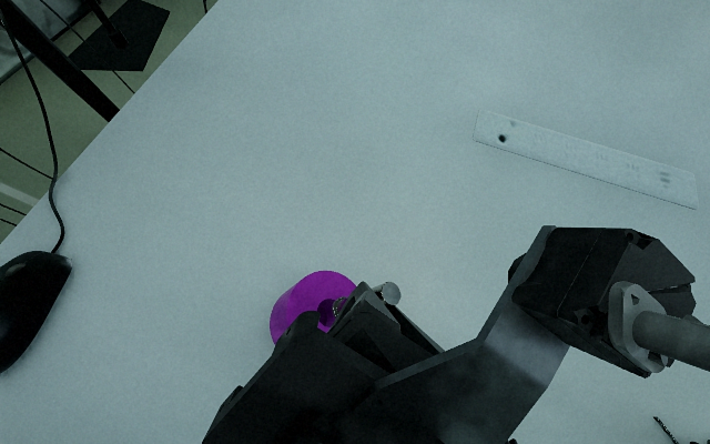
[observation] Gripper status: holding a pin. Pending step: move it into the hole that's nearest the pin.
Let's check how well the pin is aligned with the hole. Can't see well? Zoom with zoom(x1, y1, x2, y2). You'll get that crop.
zoom(300, 230, 420, 350)
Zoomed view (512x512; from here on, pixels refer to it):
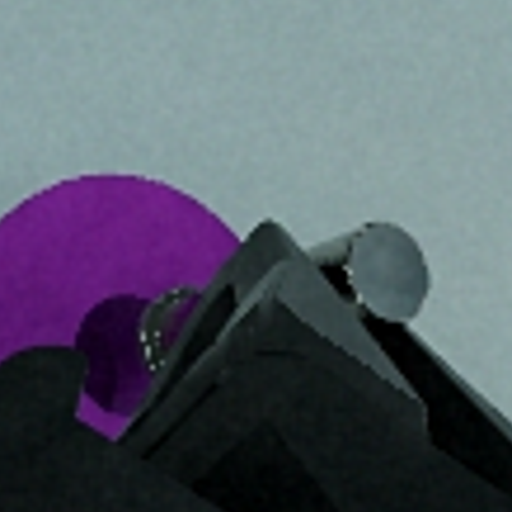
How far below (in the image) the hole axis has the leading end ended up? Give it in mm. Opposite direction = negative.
1.7
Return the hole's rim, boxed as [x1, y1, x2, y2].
[73, 294, 180, 416]
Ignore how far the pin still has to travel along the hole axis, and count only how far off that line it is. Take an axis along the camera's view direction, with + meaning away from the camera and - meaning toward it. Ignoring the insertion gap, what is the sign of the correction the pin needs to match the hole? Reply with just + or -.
-
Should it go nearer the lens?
Yes
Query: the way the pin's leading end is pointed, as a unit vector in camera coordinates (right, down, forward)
[-0.47, 0.40, 0.79]
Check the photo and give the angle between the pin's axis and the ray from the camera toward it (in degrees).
27
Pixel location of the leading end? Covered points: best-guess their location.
(184, 342)
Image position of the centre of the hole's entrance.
(128, 354)
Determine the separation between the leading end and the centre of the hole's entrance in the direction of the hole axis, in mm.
20.3
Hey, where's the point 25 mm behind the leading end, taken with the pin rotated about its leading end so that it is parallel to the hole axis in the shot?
(251, 317)
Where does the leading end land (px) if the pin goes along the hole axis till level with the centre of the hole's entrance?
(138, 360)
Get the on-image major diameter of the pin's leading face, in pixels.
112
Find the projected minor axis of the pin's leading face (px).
95
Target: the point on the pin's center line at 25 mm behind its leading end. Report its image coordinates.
(251, 319)
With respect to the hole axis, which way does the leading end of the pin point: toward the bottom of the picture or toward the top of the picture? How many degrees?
1° up
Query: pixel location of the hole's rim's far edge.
(177, 335)
